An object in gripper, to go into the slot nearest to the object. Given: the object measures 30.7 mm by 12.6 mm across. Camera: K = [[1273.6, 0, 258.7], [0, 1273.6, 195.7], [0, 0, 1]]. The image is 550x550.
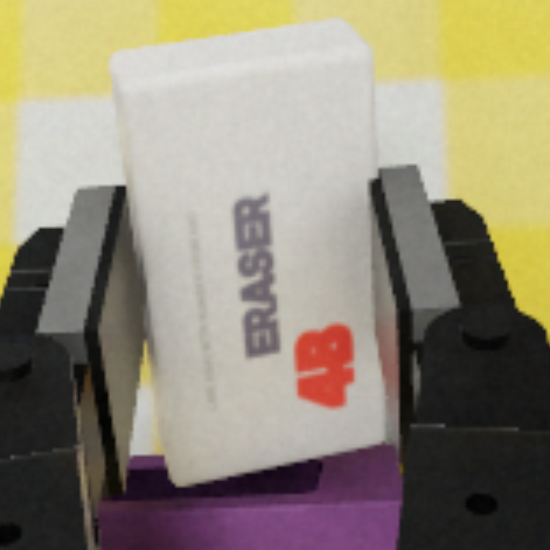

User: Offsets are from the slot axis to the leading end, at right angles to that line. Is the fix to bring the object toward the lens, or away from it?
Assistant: Away from the lens, 2.8 mm.

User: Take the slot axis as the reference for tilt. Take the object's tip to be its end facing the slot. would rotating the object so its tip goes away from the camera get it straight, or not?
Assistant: no

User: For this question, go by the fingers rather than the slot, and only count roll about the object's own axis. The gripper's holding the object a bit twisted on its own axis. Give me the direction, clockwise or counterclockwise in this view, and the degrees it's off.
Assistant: Counterclockwise, 13°

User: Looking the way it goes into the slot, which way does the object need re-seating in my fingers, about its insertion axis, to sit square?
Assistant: Clockwise

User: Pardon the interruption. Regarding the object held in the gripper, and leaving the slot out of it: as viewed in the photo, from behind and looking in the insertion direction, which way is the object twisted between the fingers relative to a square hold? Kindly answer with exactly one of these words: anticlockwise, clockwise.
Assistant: anticlockwise

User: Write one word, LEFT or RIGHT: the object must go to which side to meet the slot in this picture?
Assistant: LEFT

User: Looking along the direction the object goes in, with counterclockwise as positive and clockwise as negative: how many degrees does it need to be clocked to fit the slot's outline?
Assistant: -19°
